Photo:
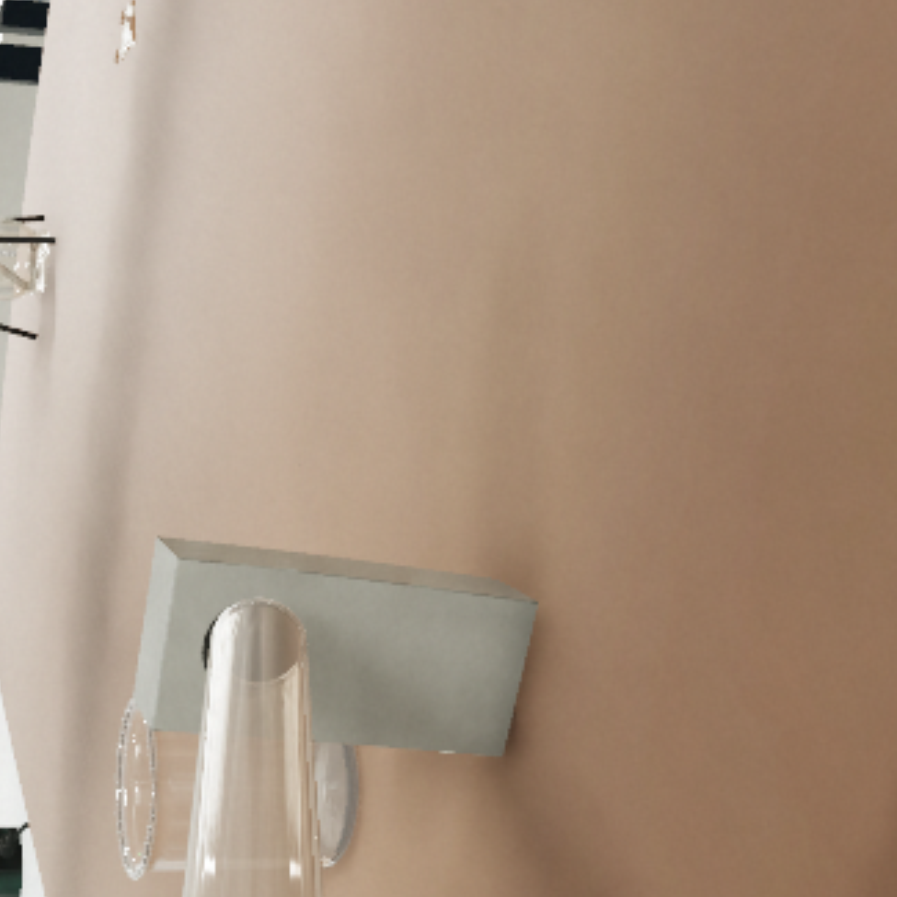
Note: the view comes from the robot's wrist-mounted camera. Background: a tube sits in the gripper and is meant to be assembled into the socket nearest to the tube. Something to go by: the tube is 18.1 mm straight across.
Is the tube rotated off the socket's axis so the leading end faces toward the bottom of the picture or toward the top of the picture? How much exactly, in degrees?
up, 4°

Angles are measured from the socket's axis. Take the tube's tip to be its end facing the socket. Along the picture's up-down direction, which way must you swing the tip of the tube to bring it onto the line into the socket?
Downward

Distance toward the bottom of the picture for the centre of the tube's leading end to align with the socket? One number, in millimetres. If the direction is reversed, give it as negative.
2.0

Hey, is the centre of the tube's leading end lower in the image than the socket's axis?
no

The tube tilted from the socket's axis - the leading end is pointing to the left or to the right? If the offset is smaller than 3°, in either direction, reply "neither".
right

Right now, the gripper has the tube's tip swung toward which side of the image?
Right

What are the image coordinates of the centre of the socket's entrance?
(251, 649)

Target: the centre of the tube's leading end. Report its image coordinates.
(258, 642)

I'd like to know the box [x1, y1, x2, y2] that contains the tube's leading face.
[210, 597, 306, 687]

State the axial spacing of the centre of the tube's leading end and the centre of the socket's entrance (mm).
2.7 mm

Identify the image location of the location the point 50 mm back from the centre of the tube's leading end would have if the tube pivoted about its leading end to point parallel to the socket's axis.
(341, 728)

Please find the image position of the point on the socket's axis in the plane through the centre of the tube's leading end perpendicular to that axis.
(255, 653)

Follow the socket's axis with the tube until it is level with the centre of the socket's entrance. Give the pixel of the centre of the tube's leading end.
(254, 639)
